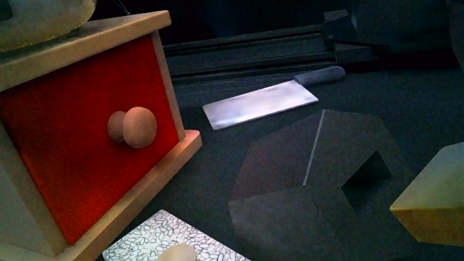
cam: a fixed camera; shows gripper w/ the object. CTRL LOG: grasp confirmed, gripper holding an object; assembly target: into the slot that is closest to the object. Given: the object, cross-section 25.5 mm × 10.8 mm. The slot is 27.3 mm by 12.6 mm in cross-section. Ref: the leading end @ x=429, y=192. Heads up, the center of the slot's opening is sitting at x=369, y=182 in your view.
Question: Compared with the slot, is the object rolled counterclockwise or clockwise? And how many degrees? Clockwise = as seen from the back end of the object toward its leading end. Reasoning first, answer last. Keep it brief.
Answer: Across its leading end, its midline runs from x=415, y=177 to x=444, y=208
Matched to the slot, that would run from x=416, y=175 to x=443, y=209
So it's rolled about 7° counterclockwise
Final answer: Counterclockwise, 7°
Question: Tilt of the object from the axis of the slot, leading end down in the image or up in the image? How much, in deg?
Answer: Up, 1°
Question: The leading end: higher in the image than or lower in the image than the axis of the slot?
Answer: Lower
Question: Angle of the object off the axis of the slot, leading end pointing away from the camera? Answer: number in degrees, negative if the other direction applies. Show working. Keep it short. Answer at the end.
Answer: If it were straight, the object would be seen about 61° from end-on
It's seen about 39° from end-on
Its back end leans 61 - 39 = 22° toward the camera, so its leading end points away from the camera
Final answer: 22
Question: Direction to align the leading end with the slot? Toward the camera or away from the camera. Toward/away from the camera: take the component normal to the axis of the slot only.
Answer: Away
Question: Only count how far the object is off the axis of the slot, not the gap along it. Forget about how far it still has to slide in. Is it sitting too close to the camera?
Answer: Yes
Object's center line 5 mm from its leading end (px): x=444, y=191
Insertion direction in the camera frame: [-0.50, 0.29, 0.82]
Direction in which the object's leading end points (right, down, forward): [-0.15, 0.25, 0.96]
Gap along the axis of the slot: 27.3 mm
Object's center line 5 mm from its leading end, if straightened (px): x=449, y=189
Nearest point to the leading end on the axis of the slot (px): x=448, y=167
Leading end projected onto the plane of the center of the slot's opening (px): x=348, y=203
